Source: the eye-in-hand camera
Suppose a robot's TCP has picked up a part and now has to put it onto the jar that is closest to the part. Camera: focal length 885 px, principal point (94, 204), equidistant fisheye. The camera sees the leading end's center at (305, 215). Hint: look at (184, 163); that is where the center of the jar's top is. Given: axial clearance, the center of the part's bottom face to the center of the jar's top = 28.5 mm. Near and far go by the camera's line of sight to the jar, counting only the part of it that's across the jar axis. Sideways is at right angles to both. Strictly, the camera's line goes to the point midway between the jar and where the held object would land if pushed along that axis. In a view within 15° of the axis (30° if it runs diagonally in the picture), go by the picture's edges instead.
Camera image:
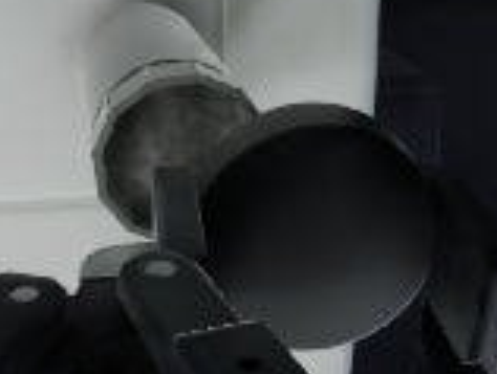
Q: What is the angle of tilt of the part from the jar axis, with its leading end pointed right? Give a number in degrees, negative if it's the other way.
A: 7

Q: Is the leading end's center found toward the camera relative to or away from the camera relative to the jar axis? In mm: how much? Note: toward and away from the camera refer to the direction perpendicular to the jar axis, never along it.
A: Away, 9.9 mm

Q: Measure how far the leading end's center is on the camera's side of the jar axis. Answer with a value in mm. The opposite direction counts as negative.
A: -9.9

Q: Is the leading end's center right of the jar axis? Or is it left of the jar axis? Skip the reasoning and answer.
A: Right

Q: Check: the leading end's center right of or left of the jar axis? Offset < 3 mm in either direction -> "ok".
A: Right

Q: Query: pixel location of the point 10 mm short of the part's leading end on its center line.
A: (315, 240)

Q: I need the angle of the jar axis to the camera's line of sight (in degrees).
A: 22°

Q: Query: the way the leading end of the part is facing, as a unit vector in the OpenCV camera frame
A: [0.04, -0.44, 0.90]

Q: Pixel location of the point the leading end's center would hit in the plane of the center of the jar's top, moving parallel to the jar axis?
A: (269, 162)

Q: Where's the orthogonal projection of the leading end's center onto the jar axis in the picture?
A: (208, 216)

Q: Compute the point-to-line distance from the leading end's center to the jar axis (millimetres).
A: 18.7 mm
